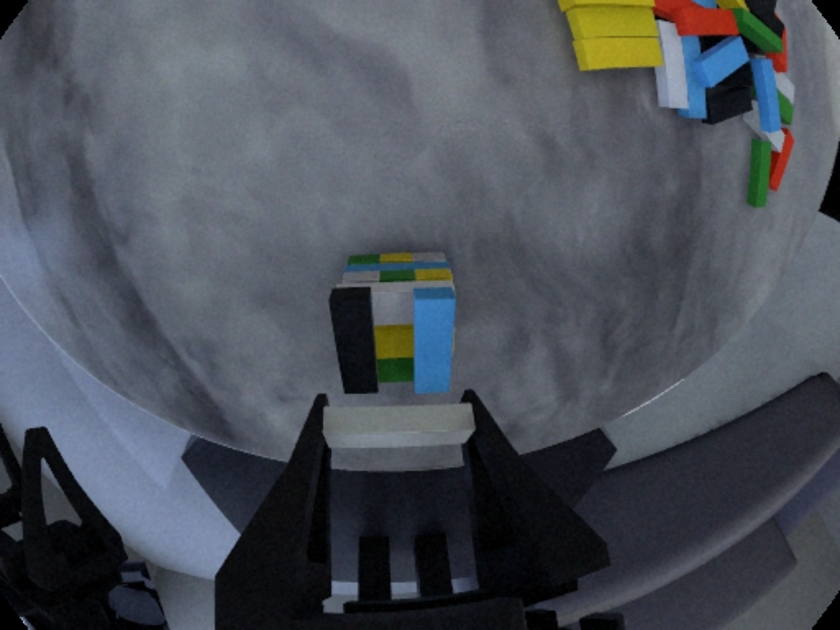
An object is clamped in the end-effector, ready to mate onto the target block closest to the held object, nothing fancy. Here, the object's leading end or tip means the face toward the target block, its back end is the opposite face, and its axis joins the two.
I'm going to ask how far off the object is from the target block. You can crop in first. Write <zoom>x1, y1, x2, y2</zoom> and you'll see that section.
<zoom>280, 280, 520, 520</zoom>
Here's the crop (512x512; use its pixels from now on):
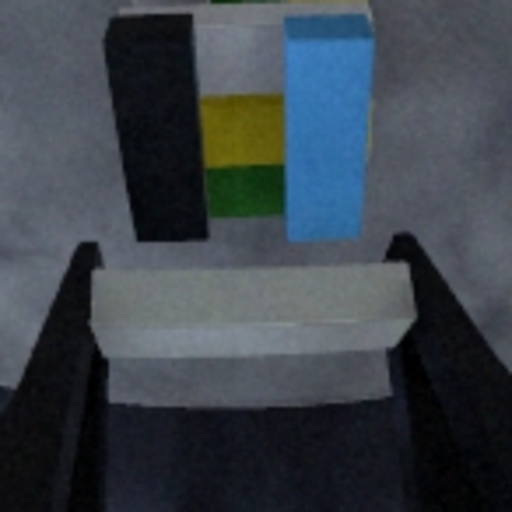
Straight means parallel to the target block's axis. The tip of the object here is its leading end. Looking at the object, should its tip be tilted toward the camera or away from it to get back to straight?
away
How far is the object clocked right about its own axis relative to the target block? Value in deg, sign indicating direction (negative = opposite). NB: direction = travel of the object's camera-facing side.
+4
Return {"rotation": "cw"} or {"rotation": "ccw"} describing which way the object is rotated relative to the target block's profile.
{"rotation": "cw"}
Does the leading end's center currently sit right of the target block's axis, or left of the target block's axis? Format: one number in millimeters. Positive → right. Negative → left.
+0.3
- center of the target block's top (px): (244, 137)
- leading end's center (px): (250, 285)
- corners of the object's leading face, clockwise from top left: (92, 267), (408, 260), (387, 296), (104, 303)
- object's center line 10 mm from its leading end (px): (253, 341)
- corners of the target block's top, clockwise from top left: (200, 106), (285, 103), (285, 166), (205, 169)
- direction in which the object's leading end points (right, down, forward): [-0.08, -0.78, 0.62]
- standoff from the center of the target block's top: 42.3 mm
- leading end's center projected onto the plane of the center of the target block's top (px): (245, 136)
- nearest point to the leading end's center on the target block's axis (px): (248, 286)
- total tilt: 20°
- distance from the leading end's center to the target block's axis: 0.4 mm
